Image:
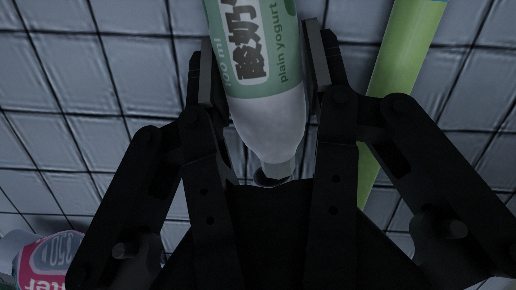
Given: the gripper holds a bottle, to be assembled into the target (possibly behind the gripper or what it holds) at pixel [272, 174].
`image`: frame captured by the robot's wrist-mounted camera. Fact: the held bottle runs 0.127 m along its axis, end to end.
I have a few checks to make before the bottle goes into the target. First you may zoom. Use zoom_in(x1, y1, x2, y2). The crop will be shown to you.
zoom_in(210, 50, 380, 220)
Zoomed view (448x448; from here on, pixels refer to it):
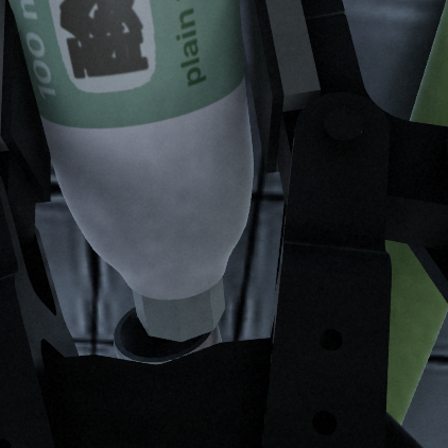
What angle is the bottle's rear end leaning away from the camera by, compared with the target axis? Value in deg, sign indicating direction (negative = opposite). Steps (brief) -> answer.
If it were straight, the bottle would be seen about 53° from end-on
It's seen about 51° from end-on
Its rear end leans 53 - 51 = 2° towards the camera, so its leading end points away from the camera
Answer: -2
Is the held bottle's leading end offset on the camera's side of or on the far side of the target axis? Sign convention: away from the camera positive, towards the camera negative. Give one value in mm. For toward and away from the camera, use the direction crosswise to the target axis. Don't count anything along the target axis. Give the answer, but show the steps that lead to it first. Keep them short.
Leading end at [181, 312], target at [163, 327]
Gap along the axis ≈ 5.1 mm
Pushed straight in, it lands at [185, 329]
Its miss has a component of 8.7 px towards the camera
Scale that way ≈ 2.66 px/mm
Offset = 8.7 / 2.66 = 3.3 mm
Answer: -3.3
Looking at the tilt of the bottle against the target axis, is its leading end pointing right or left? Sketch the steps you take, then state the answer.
Leading end at [181, 312]
50 mm back along its center line: [145, 104]
If it were straight, that would be at [122, 107]
The difference has a component of 23.3 px right
At about 5.35 px/mm, that's 23.3 / 5.35 = 4.4 mm
Its rear end leans asin(4.4 / 50) = 5° that way, so its leading end points left
Answer: left
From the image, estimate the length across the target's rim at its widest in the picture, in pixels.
91 px
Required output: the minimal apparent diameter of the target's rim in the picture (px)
56 px
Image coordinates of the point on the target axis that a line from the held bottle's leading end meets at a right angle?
[158, 310]
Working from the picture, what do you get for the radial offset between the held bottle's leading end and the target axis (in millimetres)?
5.8 mm
